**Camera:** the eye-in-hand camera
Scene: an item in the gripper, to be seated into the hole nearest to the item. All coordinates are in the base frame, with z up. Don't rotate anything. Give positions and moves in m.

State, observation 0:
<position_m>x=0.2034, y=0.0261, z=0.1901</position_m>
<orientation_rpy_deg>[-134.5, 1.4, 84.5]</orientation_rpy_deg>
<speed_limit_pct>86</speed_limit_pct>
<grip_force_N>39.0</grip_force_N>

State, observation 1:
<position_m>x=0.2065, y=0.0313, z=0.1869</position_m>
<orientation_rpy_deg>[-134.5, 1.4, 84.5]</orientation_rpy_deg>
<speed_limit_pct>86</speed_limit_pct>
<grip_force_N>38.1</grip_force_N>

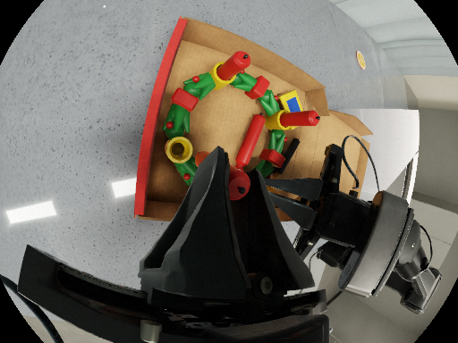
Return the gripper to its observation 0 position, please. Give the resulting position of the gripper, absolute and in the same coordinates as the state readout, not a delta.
x=0.2034, y=0.0261, z=0.1901
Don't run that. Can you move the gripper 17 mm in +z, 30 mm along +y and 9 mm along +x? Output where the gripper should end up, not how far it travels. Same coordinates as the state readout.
x=0.2155, y=0.0613, z=0.2039
